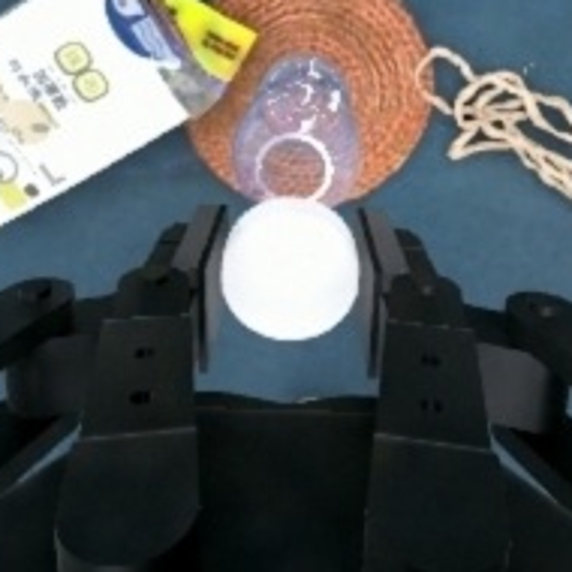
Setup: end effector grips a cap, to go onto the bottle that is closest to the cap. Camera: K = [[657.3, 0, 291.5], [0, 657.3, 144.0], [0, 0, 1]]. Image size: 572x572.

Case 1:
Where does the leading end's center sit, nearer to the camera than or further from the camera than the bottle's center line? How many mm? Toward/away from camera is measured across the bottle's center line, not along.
10.1 mm nearer

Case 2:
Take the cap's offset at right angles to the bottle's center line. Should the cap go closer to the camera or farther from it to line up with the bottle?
Farther

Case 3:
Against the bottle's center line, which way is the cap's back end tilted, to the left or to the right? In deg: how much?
2 degrees right

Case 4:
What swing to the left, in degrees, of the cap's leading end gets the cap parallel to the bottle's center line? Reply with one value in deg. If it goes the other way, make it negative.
-2

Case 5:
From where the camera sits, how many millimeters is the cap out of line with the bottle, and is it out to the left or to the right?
2.0 mm, to the right

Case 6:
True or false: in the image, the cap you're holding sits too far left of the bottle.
False
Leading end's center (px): (290, 259)
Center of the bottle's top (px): (293, 170)
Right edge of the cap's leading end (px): (357, 265)
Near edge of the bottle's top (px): (297, 132)
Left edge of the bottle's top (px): (253, 166)
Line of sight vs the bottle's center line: 18 degrees
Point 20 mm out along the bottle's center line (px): (291, 187)

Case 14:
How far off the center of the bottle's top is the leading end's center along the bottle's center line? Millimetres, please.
Hard to tell from this far: about 80 to 107 mm. A closer look would settle it.
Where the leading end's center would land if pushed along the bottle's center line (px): (301, 146)
